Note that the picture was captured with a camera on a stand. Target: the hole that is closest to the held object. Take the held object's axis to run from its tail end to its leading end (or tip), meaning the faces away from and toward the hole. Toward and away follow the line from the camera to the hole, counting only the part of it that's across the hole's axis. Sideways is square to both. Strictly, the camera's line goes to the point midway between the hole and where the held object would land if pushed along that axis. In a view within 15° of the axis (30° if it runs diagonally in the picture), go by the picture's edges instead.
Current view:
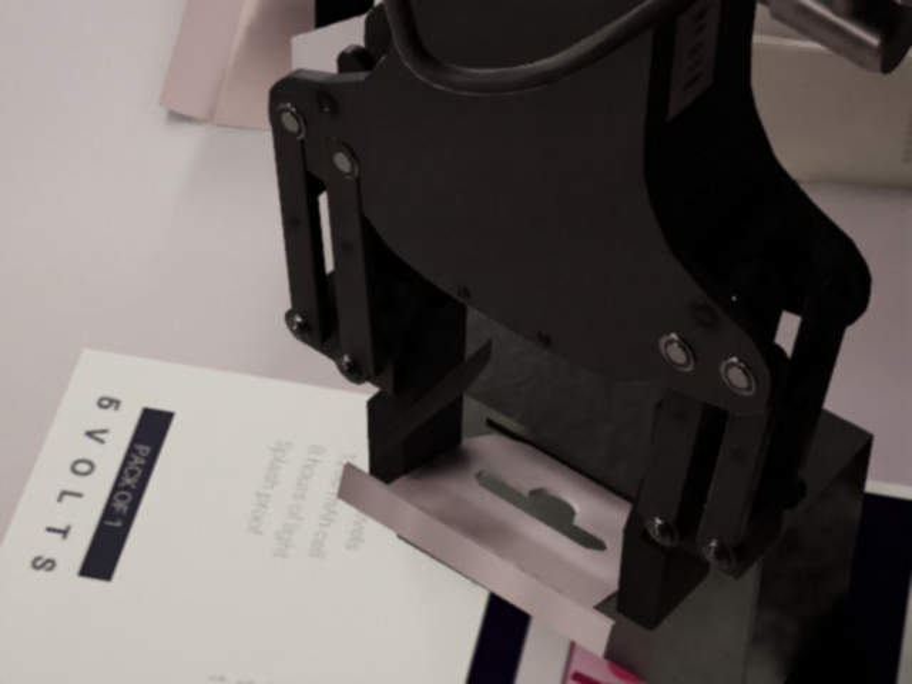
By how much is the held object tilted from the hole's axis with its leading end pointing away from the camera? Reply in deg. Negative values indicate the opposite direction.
15

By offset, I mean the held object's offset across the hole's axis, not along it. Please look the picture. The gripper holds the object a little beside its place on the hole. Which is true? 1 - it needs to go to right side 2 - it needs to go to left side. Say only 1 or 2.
2

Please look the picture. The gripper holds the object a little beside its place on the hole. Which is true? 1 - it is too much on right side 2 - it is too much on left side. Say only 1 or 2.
1
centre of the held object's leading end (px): [587, 482]
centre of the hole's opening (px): [586, 476]
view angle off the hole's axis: 55°
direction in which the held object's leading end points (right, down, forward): [0.58, -0.32, 0.75]
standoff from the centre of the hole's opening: 1 mm
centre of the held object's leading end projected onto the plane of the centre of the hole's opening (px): [590, 480]
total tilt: 17°
